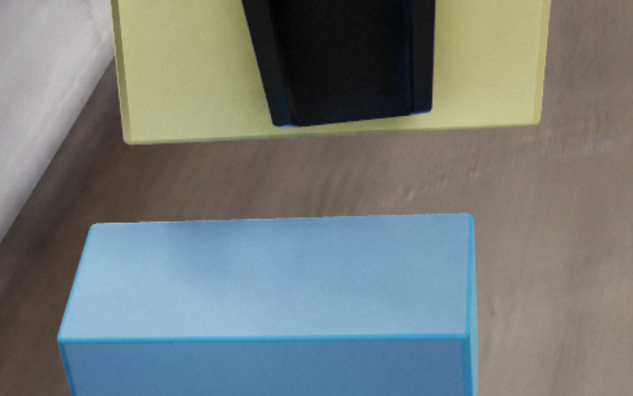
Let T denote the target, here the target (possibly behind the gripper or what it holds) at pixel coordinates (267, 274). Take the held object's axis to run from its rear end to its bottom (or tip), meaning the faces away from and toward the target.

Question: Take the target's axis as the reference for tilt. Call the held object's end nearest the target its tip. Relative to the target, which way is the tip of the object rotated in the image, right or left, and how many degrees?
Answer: Left, 5 degrees

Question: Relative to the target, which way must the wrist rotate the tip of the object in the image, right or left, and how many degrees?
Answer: Right, 5 degrees

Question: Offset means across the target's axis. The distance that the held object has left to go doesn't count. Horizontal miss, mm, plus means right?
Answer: 12.1 mm

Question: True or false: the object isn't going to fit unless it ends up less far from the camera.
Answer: True

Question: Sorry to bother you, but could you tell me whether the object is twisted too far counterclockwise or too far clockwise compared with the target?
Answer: Counterclockwise

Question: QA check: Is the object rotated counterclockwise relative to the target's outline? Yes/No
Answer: Yes

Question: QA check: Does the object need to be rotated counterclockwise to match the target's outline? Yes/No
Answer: No
